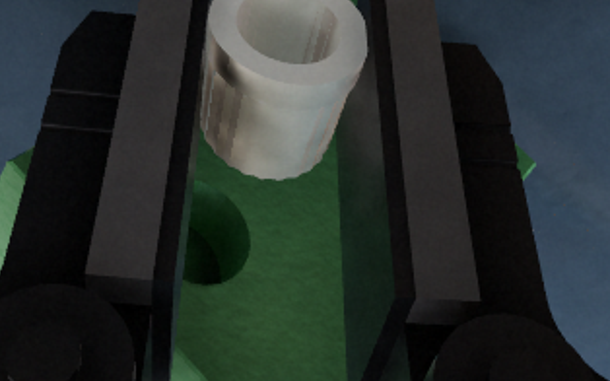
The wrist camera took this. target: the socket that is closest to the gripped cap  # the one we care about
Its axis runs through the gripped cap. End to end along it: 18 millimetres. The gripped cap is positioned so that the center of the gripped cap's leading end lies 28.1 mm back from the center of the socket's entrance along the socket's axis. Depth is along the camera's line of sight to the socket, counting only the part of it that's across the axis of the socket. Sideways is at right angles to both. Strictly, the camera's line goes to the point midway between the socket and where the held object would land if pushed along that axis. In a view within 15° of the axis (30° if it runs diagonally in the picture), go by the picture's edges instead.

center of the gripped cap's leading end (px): (263, 136)
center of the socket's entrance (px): (195, 230)
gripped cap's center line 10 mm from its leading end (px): (278, 77)
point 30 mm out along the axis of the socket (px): (291, 101)
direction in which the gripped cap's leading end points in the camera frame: [-0.17, 0.68, 0.71]
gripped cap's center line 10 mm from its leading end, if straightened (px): (303, 83)
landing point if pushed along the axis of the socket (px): (174, 255)

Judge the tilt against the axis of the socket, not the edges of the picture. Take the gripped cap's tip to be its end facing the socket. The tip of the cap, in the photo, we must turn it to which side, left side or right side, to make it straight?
left

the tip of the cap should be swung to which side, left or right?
left

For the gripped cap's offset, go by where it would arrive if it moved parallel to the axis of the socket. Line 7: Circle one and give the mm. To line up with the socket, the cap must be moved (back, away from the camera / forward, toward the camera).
Back, away from the camera, 5.4 mm

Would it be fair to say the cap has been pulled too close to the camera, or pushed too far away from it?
pulled
